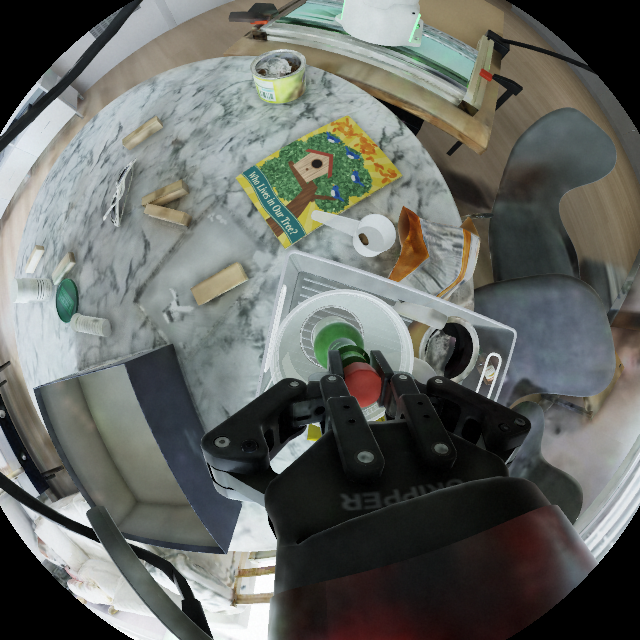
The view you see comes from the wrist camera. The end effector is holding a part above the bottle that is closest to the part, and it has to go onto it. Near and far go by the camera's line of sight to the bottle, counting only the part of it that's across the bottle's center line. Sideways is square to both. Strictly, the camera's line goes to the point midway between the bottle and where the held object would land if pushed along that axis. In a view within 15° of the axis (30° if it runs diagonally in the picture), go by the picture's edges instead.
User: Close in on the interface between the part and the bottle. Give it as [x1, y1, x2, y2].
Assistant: [310, 340, 410, 440]
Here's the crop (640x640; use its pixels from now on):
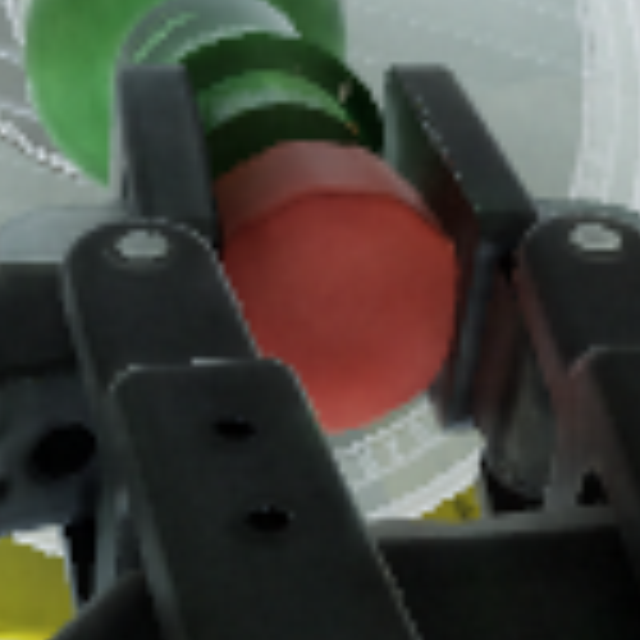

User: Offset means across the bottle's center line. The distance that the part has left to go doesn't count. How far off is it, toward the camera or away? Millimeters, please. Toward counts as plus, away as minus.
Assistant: -5.1 mm

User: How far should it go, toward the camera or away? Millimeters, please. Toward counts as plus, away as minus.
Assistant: +5.1 mm

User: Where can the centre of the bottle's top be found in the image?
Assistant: (279, 207)

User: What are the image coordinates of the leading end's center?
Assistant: (306, 258)

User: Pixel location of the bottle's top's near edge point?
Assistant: (230, 115)

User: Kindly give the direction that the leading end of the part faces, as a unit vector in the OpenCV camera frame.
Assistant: [-0.04, -0.13, 0.99]

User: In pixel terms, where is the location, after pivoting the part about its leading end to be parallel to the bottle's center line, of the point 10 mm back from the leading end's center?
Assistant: (324, 293)

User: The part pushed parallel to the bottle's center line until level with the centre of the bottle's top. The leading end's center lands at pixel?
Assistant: (302, 251)

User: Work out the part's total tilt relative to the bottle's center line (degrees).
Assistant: 3
